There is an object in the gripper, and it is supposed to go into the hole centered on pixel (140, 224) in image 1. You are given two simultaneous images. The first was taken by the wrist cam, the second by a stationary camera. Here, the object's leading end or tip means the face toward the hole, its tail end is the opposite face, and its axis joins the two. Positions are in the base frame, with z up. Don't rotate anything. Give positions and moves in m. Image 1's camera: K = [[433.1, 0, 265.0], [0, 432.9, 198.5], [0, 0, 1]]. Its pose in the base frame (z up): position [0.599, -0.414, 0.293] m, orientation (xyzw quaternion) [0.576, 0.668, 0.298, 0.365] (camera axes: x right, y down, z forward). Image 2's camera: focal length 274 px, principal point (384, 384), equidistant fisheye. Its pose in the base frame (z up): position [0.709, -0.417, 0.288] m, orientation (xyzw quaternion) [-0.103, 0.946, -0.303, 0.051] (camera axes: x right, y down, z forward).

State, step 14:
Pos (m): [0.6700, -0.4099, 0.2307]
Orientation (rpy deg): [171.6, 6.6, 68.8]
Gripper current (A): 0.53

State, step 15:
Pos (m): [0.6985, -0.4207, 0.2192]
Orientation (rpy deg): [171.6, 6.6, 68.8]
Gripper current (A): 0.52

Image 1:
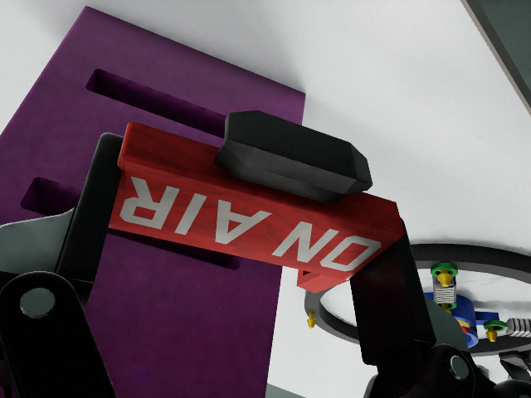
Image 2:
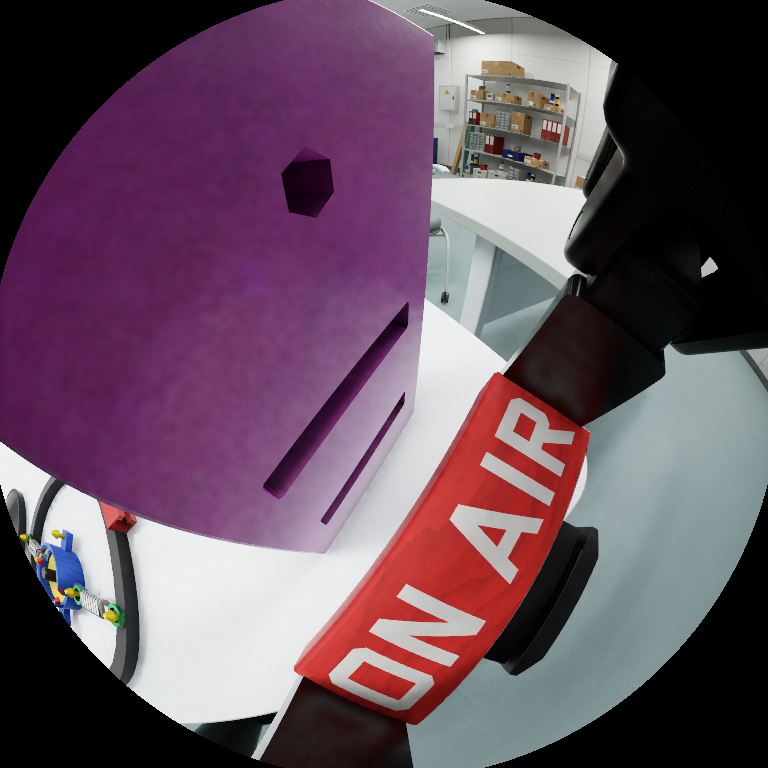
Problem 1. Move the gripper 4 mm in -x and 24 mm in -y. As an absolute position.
[0.6945, -0.4447, 0.2192]
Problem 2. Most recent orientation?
[171.6, 6.6, 68.8]
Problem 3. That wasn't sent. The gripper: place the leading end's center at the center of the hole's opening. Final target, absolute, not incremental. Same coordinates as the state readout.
[0.7206, -0.4565, 0.2078]
